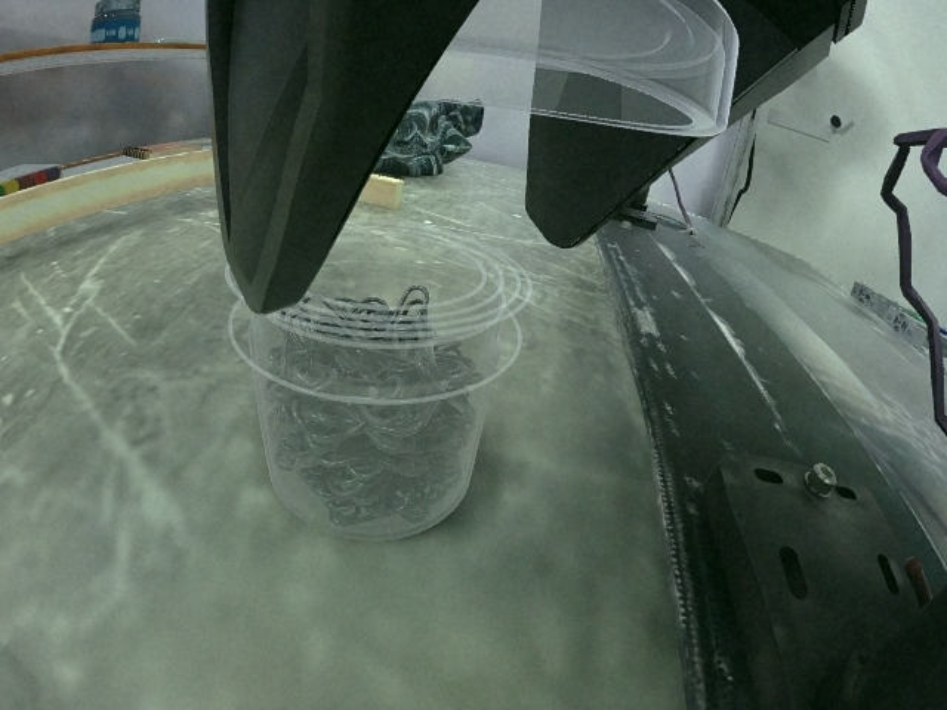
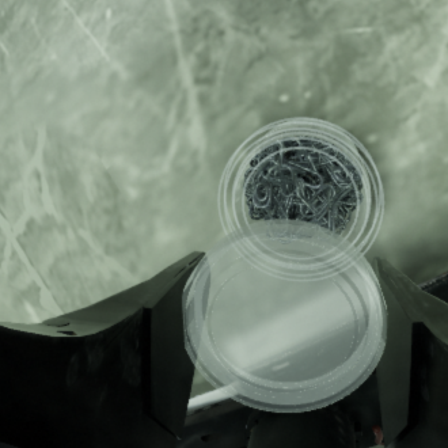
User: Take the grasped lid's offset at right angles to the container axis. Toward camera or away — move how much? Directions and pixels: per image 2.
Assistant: 24.0 mm toward the camera.

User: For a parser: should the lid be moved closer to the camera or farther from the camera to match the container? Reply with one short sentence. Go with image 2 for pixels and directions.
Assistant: It should be moved closer to the camera.

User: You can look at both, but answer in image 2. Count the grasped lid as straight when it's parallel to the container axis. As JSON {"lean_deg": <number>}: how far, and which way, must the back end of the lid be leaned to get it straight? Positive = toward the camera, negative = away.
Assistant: {"lean_deg": -4}

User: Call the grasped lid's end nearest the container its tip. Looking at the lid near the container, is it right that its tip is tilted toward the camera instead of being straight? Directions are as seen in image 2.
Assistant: No

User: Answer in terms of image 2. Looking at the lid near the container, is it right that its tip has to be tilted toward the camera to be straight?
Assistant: Yes
